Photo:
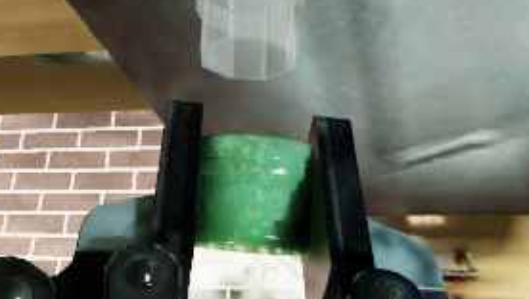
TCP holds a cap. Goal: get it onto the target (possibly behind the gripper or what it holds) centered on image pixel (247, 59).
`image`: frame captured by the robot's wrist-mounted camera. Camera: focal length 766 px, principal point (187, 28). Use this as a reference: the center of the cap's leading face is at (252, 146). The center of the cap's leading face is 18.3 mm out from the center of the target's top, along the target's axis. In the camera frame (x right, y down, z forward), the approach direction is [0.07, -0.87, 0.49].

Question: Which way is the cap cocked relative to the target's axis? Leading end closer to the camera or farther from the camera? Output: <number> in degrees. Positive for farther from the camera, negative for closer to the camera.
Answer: -10
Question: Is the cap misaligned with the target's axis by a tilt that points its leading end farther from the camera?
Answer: No
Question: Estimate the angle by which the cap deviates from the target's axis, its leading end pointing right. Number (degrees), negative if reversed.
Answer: 1
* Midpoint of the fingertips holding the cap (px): (252, 141)
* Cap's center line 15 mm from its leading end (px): (248, 224)
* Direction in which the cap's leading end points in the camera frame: [0.08, -0.94, 0.32]
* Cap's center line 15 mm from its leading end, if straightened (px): (250, 221)
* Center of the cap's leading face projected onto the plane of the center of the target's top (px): (255, 64)
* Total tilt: 10°
